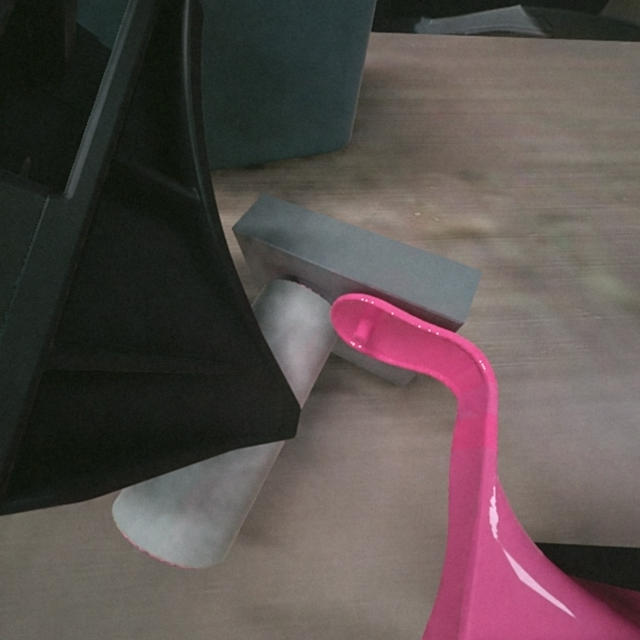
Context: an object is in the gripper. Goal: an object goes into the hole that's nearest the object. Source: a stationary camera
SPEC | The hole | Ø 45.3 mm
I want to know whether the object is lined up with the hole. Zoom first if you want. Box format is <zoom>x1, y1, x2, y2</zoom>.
<zoom>20, 180, 390, 550</zoom>
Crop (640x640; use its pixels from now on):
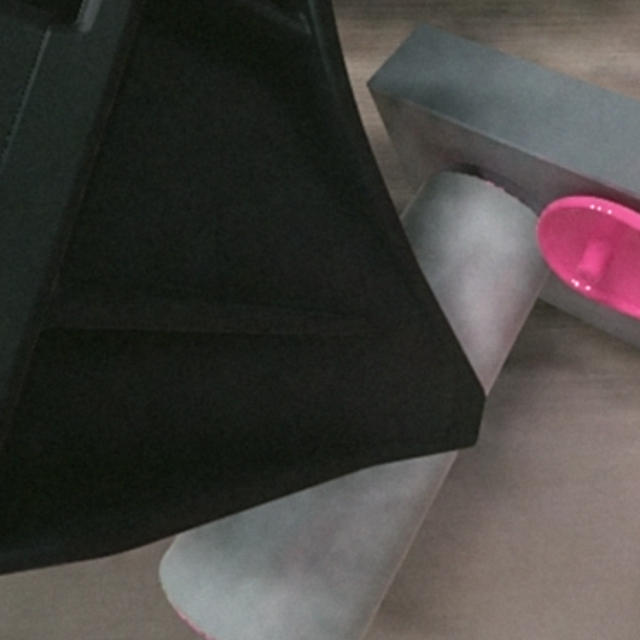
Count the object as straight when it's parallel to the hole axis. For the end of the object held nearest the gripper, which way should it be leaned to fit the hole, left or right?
left
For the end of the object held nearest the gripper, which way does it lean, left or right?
right
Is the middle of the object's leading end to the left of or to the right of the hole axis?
Left
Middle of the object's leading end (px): [492, 219]
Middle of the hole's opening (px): [500, 218]
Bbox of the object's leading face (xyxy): [426, 168, 560, 262]
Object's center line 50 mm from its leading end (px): [396, 380]
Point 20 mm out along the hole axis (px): [463, 275]
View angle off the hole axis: 65.9°
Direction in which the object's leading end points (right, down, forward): [0.45, -0.81, 0.39]
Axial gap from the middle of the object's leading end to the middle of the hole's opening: 0.0014 m
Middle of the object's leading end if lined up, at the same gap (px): [498, 222]
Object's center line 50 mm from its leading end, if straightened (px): [389, 376]
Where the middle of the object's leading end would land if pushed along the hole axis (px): [494, 215]
